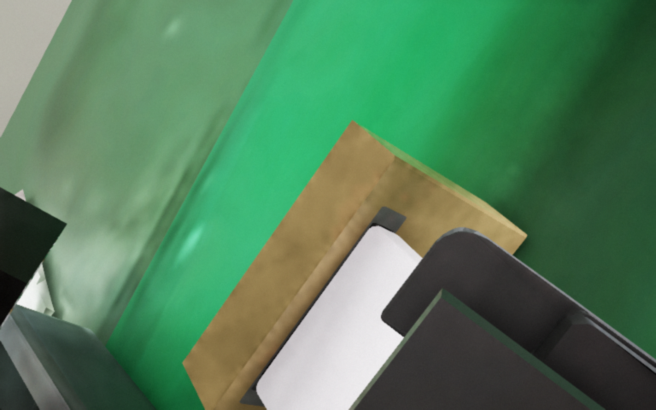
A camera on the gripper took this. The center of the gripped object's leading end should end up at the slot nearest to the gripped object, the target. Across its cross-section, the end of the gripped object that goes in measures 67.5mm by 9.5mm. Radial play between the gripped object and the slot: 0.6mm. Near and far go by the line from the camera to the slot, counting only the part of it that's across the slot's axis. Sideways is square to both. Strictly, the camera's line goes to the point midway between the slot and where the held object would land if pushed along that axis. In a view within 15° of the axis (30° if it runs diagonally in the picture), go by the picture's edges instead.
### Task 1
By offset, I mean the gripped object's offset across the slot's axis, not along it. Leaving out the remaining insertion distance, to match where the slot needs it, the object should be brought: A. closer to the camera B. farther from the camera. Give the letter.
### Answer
B
